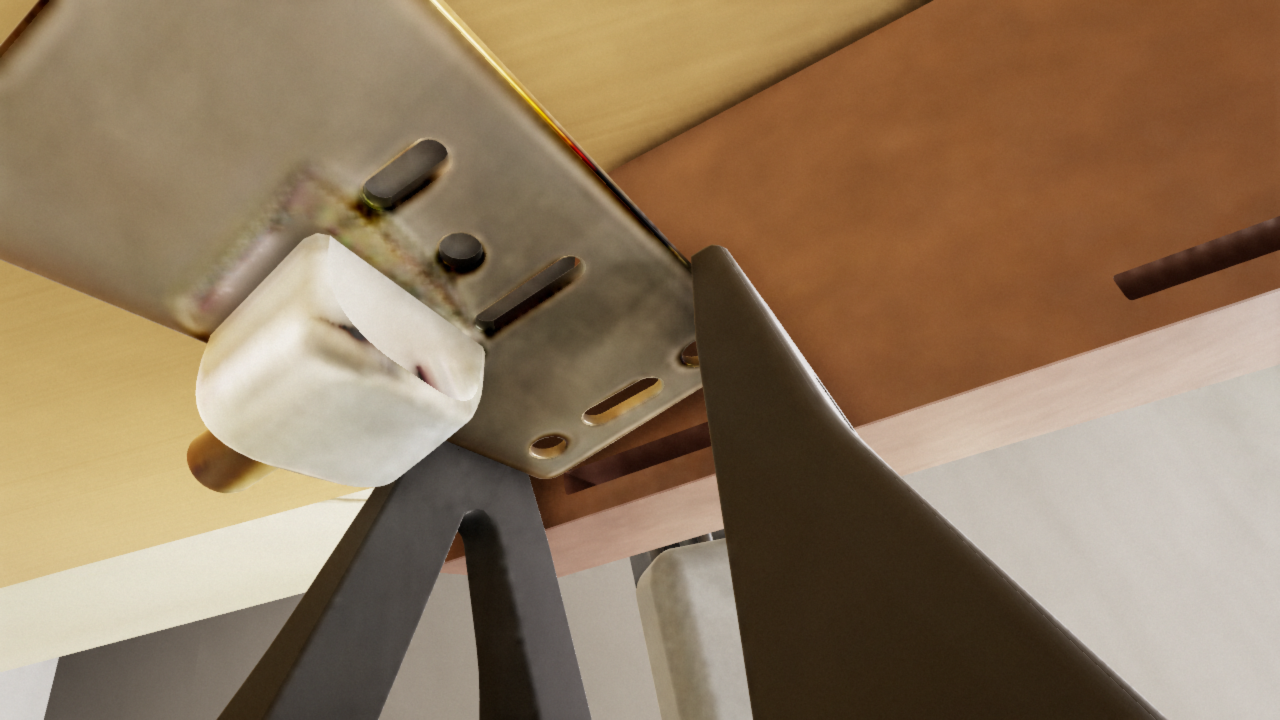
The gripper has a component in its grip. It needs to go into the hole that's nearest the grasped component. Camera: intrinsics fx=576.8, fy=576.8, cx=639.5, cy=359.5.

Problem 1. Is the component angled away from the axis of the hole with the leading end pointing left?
No
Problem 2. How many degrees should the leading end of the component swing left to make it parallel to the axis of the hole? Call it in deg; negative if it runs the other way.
8
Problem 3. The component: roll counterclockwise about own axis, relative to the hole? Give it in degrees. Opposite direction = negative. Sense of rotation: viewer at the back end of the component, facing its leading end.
8
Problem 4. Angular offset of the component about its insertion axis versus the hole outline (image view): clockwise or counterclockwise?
counterclockwise
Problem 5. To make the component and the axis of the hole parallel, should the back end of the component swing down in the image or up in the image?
Down
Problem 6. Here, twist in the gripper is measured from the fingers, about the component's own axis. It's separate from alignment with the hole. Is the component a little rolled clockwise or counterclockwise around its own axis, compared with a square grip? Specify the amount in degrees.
6 degrees counterclockwise
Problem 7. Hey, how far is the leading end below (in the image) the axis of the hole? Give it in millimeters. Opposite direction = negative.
-1.8
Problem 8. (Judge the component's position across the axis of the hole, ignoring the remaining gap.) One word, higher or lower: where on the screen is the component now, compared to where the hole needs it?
higher
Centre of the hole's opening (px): [678, 444]
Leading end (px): [646, 419]
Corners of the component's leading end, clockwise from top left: [549, 471], [754, 349], [758, 358], [551, 481]
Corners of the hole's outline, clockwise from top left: [562, 473], [804, 386], [813, 410], [565, 496]
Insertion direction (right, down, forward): [0.43, 0.36, 0.83]
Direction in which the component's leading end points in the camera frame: [0.55, 0.43, 0.72]
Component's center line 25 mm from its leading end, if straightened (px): [547, 353]
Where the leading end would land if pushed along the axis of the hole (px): [669, 434]
